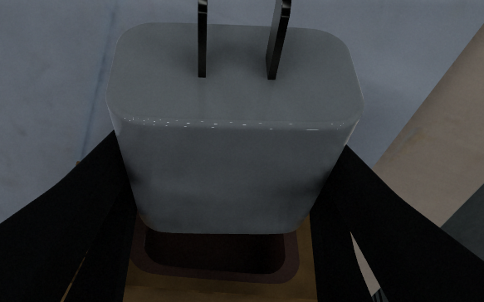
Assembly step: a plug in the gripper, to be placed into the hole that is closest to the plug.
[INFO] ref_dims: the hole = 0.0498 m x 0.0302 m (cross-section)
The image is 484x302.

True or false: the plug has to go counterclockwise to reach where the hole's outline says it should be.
False.
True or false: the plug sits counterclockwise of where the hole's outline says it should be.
True.
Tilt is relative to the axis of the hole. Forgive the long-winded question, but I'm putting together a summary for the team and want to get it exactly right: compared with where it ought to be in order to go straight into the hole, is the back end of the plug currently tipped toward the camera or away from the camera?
Toward
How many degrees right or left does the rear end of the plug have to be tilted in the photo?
7° right.
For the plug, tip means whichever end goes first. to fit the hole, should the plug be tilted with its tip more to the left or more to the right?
left
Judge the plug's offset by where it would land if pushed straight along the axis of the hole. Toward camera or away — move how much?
3 mm away from the camera.
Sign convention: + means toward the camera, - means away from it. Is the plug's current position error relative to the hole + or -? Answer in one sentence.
The error is +.
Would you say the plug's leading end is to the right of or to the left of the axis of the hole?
left
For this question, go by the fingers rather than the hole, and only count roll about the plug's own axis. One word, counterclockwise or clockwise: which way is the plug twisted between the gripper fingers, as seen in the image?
counterclockwise
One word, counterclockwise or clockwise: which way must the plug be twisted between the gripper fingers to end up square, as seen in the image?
clockwise
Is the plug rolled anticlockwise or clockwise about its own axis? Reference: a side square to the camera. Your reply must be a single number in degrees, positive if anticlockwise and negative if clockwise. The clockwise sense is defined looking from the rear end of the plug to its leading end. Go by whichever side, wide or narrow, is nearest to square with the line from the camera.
6
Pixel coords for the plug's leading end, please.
[222, 193]
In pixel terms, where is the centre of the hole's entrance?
[217, 229]
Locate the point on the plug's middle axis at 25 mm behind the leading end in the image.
[228, 142]
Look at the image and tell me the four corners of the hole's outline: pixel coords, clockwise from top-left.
[151, 185], [280, 201], [287, 276], [140, 264]
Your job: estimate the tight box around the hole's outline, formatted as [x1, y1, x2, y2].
[140, 185, 287, 276]
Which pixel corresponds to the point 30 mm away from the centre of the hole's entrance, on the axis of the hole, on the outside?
[236, 184]
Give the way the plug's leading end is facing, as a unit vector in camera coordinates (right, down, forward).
[-0.06, 0.55, 0.83]
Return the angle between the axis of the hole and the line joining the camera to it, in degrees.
28
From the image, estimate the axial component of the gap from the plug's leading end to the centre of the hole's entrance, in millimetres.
27
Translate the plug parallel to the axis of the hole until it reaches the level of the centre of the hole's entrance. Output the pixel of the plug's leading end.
[207, 232]
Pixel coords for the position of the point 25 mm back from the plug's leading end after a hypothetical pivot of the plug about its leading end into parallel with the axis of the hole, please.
[243, 140]
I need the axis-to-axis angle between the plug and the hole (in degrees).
9
